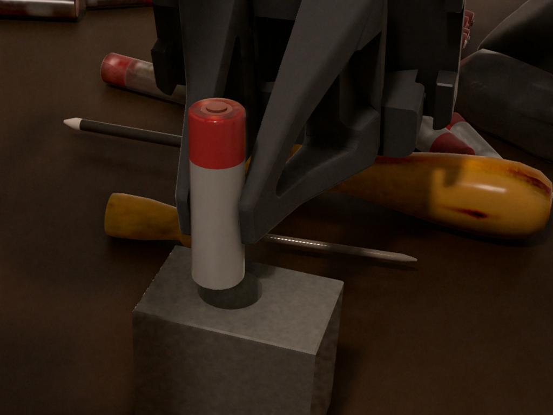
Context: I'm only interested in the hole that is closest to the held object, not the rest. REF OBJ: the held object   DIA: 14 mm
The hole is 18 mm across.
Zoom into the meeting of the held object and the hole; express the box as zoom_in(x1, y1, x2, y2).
zoom_in(90, 60, 350, 320)
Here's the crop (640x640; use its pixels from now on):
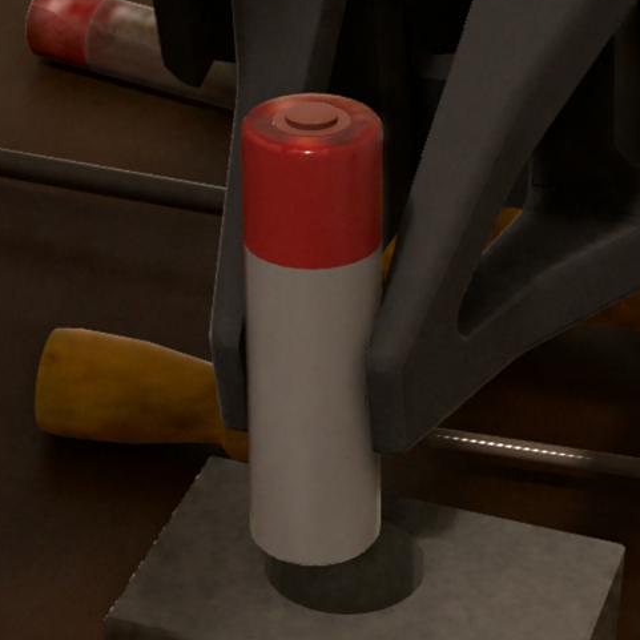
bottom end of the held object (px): [315, 532]
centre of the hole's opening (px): [344, 562]
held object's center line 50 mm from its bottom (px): [311, 112]
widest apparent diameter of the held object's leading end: 128 px
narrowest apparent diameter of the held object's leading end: 71 px
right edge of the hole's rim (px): [426, 565]
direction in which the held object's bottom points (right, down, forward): [-0.02, 0.87, 0.50]
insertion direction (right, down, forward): [-0.05, 0.83, 0.55]
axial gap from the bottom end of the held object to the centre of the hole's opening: 6 mm
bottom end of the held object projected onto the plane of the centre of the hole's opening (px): [314, 573]
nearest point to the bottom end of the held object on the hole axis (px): [346, 521]
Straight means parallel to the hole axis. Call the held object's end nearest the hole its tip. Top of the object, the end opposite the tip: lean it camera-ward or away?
Camera-ward
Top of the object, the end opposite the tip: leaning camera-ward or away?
Away
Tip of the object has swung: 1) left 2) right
2
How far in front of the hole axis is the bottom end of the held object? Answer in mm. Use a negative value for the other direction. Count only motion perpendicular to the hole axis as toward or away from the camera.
2
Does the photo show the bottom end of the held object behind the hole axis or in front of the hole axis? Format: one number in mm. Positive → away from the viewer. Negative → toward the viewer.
-2
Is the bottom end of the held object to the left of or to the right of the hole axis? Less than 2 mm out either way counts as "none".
left
